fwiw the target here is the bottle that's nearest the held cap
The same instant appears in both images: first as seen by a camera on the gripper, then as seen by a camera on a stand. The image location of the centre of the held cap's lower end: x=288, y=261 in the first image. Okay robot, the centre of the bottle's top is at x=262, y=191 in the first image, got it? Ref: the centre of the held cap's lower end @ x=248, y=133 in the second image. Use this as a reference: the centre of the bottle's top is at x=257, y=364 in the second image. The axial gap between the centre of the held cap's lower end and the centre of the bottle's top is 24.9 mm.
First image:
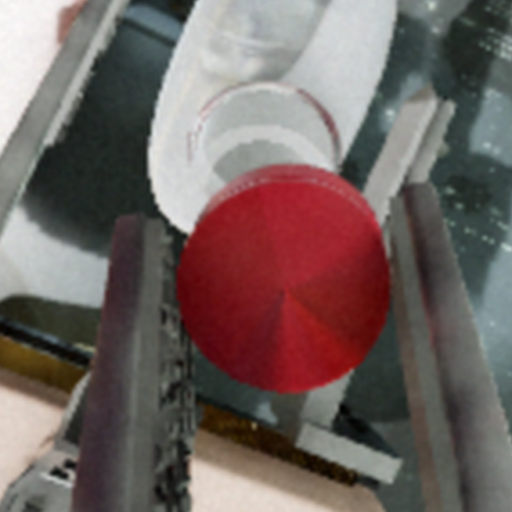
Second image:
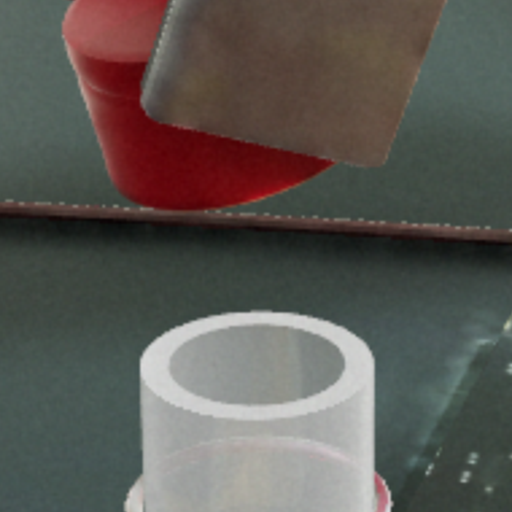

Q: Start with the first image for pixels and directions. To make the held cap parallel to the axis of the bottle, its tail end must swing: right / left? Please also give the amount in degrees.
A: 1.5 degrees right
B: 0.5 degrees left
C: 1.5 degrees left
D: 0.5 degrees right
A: A
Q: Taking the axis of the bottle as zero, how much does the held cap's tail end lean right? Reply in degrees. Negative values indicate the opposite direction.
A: -1.5
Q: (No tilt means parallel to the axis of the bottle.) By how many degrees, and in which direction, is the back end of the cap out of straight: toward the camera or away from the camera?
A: 16.2°, toward the camera
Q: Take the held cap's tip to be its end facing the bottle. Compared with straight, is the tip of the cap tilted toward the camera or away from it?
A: The tip is tilted 16.2° away from the camera.
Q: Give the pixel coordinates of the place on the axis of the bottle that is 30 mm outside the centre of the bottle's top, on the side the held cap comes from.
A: x=255, y=276
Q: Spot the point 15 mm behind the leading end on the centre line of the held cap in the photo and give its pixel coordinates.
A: x=286, y=284
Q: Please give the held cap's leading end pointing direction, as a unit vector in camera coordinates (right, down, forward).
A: [-0.06, -0.11, 0.99]
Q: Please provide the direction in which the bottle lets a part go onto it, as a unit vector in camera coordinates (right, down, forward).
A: [-0.07, -0.38, 0.92]
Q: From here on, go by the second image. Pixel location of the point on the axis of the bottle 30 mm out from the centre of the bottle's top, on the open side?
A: x=253, y=106
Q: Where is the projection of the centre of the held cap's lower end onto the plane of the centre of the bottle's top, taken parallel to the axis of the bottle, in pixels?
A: x=251, y=343
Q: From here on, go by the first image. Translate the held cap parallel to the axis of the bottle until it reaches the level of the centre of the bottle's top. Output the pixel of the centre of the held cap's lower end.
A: x=290, y=192
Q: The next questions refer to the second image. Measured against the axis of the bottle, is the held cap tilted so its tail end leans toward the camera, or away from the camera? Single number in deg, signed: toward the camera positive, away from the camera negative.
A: 3.9
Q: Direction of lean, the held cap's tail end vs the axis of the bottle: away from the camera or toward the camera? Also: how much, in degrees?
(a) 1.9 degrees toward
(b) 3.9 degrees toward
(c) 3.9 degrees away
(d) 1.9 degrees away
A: b
